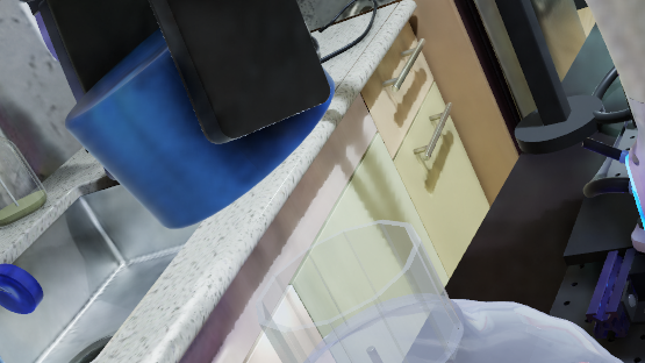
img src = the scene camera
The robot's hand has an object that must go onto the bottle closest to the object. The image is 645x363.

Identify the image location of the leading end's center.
x=251, y=153
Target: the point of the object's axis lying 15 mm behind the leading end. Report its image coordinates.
x=197, y=94
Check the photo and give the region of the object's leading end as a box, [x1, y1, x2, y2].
[165, 81, 338, 233]
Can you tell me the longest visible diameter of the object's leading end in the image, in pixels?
223
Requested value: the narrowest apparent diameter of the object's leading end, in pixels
56
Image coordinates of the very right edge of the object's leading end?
x=336, y=82
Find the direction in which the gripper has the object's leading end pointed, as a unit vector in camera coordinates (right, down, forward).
[0.58, 0.72, 0.39]
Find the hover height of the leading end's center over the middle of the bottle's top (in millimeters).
28.8
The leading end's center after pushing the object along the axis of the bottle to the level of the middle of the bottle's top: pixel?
x=317, y=274
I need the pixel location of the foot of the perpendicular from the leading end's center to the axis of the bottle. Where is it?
x=270, y=149
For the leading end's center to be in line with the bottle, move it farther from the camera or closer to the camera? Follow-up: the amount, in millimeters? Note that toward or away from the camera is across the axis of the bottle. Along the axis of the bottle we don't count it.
3.2 mm closer
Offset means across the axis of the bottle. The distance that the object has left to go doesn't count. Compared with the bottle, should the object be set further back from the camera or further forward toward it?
Further forward
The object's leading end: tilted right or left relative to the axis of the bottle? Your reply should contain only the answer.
Right
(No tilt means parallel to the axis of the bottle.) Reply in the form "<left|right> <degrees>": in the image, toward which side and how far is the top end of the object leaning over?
left 13
